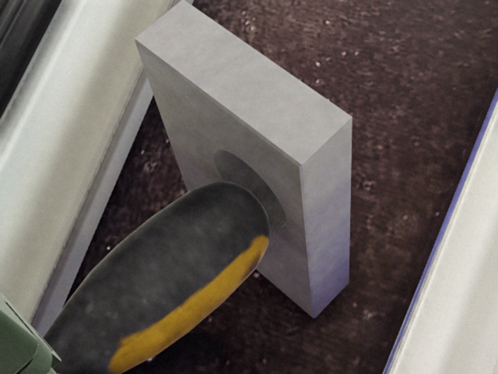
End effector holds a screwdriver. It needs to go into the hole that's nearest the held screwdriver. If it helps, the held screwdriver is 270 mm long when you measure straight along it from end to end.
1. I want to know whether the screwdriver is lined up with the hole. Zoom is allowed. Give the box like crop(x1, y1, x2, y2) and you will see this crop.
crop(60, 64, 370, 374)
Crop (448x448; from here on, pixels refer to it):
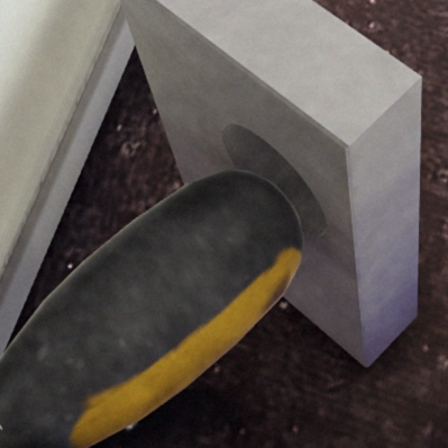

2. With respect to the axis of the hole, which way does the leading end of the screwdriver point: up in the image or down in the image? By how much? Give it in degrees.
3 degrees down

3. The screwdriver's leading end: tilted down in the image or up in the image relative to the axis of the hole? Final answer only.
down

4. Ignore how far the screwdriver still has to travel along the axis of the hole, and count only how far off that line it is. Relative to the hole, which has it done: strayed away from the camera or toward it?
away

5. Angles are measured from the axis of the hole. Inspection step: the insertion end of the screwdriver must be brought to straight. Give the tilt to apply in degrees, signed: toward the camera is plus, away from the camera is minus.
4°

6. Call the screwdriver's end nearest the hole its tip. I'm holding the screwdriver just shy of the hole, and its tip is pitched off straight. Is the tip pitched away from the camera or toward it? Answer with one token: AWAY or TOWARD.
AWAY

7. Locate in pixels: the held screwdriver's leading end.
(281, 201)

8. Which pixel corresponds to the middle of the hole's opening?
(273, 181)

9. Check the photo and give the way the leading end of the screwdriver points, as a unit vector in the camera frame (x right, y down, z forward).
[0.72, -0.60, 0.36]

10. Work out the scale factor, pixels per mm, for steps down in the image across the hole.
4.8

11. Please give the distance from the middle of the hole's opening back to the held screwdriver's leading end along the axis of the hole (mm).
1

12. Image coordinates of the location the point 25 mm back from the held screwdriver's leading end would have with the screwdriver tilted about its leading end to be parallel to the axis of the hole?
(195, 282)

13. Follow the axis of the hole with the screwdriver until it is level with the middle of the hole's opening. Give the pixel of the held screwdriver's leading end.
(283, 198)
